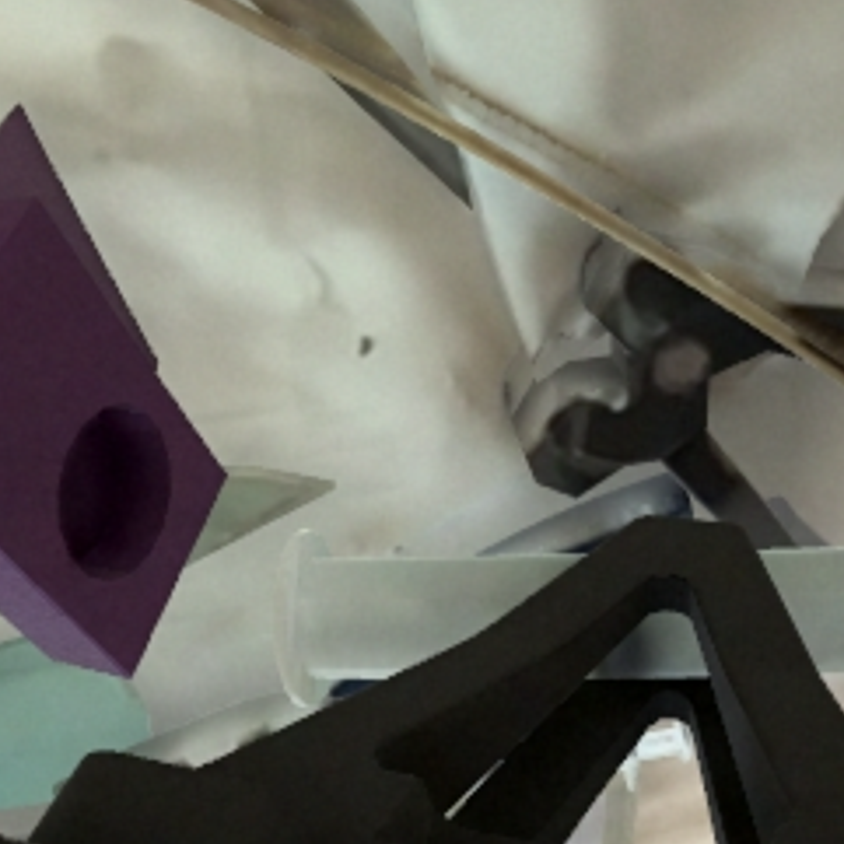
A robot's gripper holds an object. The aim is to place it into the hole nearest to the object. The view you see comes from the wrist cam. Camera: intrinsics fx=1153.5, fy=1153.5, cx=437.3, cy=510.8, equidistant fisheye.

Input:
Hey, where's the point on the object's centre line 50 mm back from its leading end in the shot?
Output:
(680, 613)

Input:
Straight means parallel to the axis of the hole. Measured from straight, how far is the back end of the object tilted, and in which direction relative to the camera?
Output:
11°, away from the camera

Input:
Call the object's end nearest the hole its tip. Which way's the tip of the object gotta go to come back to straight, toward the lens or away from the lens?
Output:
Away

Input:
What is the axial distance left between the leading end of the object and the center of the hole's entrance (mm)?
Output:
28 mm

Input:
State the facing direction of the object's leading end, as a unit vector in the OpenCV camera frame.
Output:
[-0.98, 0.03, 0.21]

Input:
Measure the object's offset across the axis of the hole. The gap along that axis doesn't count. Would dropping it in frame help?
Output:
No

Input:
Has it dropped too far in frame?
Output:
Yes

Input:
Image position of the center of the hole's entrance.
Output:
(117, 492)

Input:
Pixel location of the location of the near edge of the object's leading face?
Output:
(271, 614)

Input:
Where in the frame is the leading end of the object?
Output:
(302, 618)

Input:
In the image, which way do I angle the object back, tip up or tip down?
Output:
Tip up

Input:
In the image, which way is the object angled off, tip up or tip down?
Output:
Tip down

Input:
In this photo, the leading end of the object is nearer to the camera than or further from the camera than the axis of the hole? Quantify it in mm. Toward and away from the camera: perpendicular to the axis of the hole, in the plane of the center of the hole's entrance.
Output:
further, 8 mm

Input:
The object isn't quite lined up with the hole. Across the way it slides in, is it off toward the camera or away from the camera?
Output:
away

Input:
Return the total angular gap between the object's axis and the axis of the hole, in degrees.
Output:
14°
